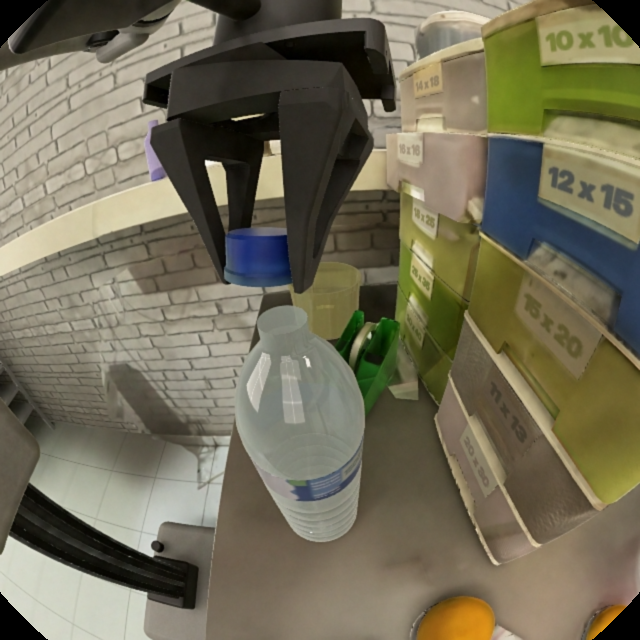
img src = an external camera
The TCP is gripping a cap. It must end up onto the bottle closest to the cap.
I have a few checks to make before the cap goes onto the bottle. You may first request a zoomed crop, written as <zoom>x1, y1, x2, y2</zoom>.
<zoom>170, 200, 340, 370</zoom>
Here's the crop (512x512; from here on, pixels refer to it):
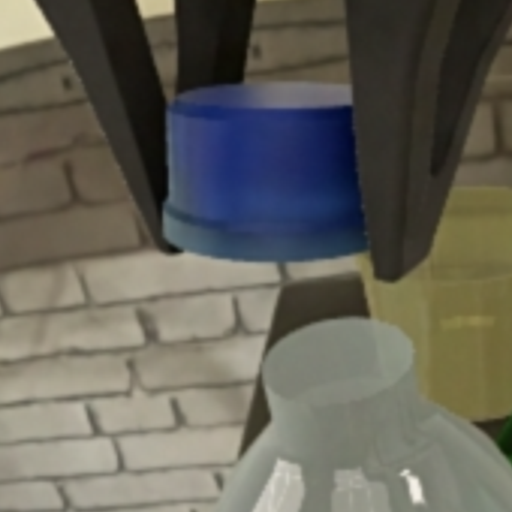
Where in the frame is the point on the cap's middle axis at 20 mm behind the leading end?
[282, 93]
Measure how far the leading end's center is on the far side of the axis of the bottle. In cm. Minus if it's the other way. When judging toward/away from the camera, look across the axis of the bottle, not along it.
-0.22
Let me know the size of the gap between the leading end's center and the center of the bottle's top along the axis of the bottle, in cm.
2.65 cm
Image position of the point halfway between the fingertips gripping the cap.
[288, 258]
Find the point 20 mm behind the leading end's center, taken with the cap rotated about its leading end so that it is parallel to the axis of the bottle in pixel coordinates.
[259, 99]
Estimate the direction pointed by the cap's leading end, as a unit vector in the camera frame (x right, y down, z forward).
[-0.06, 0.91, 0.41]
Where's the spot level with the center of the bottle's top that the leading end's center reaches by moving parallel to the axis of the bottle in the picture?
[309, 370]
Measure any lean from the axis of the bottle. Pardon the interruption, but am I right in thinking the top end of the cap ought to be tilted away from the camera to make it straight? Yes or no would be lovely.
No
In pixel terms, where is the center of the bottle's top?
[337, 358]
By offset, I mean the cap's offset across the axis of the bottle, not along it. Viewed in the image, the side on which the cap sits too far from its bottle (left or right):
Left
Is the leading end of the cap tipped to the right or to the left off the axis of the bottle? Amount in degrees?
left, 9°
